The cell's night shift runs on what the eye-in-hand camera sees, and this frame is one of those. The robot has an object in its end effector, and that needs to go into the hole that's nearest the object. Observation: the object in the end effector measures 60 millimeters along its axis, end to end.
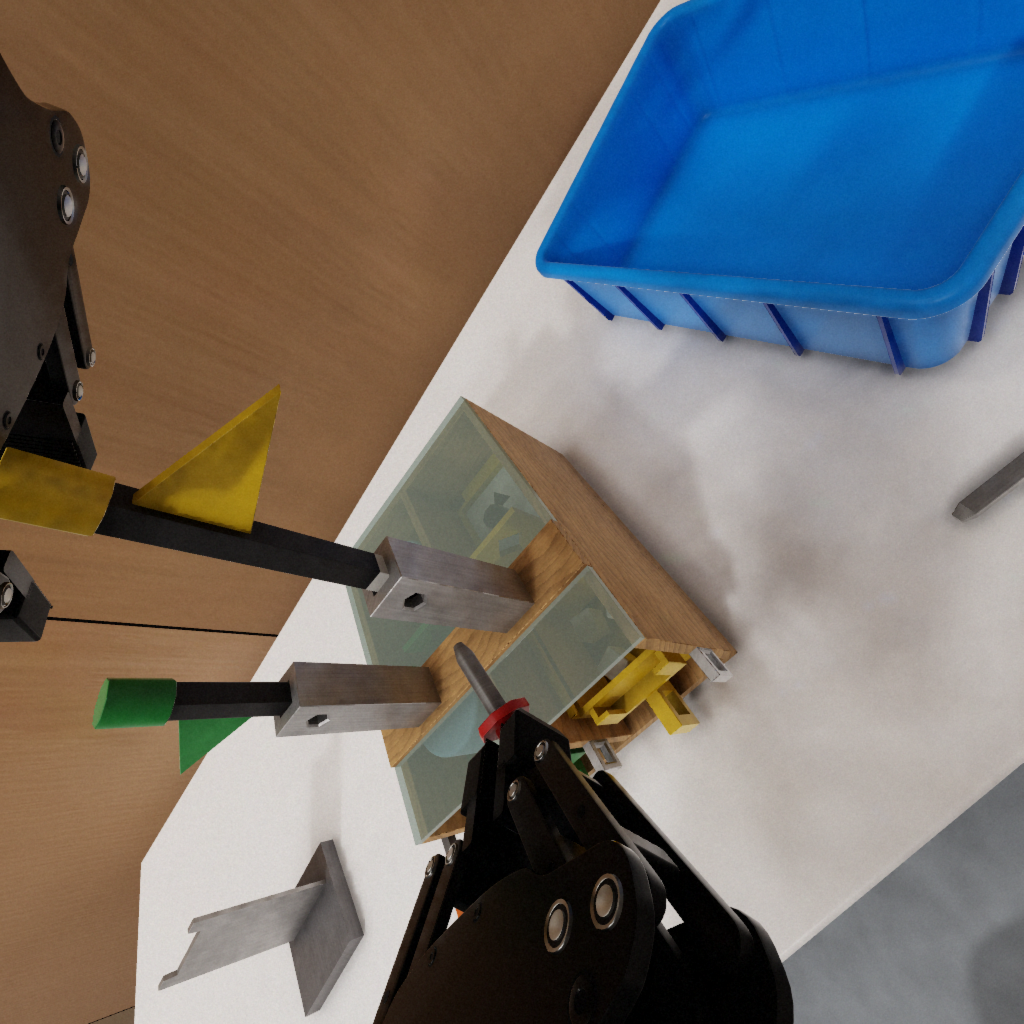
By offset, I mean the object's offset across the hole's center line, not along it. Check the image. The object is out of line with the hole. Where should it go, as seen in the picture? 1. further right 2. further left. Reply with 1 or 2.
2

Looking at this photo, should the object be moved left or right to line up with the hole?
It should be moved left.

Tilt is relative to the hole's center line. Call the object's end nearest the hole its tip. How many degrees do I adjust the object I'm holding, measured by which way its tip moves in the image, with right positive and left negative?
8°

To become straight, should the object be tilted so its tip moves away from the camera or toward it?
It should be tilted so its tip moves away from the camera.

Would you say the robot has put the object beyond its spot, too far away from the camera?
Yes

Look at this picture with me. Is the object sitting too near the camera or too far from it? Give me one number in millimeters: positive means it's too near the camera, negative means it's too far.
-3.2 mm
